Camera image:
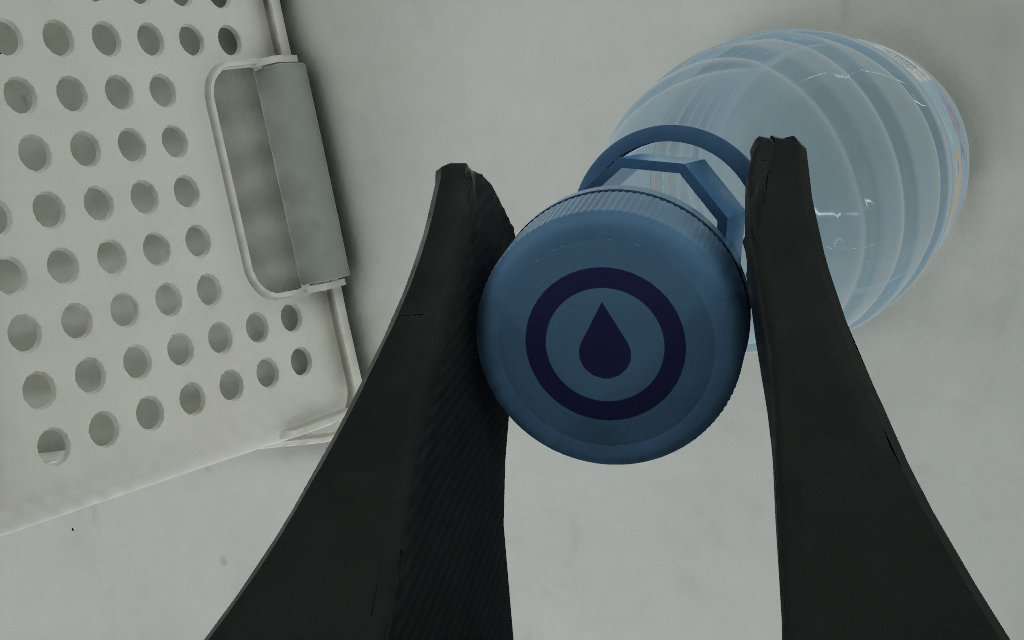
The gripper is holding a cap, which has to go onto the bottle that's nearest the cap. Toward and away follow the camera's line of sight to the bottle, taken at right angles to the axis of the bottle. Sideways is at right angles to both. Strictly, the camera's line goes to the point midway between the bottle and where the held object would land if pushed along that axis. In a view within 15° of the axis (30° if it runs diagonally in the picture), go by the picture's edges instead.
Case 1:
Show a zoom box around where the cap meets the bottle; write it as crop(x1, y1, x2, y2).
crop(360, 40, 820, 500)
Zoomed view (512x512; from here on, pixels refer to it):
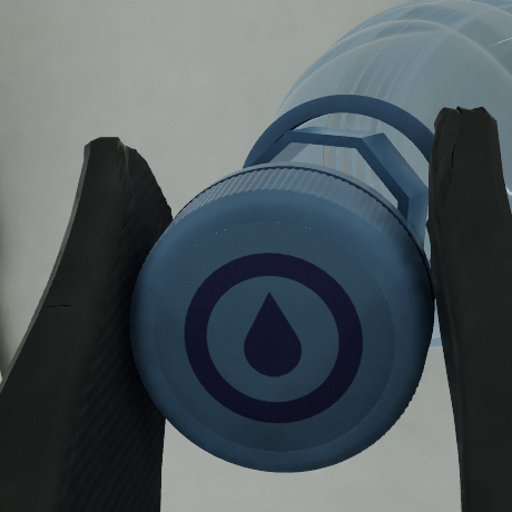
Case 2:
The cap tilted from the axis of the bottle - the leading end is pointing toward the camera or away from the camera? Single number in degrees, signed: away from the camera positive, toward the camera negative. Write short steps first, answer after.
Leading end at (290, 300)
10 mm back along its center line: (277, 329)
If it were straight, that would be at (256, 318)
The difference has a component of 13.1 px toward the camera
At about 8.8 px/mm, that's 13.1 / 8.8 = 1.5 mm
Its rear end leans asin(1.5 / 10) = 9° that way, so its leading end points away from the camera
Final answer: 9
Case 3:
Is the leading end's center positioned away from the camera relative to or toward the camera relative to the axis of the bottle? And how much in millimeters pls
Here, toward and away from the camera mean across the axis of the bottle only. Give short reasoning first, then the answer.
Leading end at (290, 300), bottle at (316, 224)
Gap along the axis ≈ 25.8 mm
Pushed straight on, it lands at (361, 264)
Its miss has a component of 25.5 px toward the camera
Scale that way ≈ 7.33 px/mm
Offset = 25.5 / 7.33 = 3.5 mm
Final answer: 3.5 mm toward
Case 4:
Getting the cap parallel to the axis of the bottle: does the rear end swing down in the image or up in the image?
up
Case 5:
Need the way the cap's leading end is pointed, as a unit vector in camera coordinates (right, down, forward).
[0.23, -0.30, 0.92]
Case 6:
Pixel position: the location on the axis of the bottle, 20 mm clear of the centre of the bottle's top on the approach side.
(258, 247)
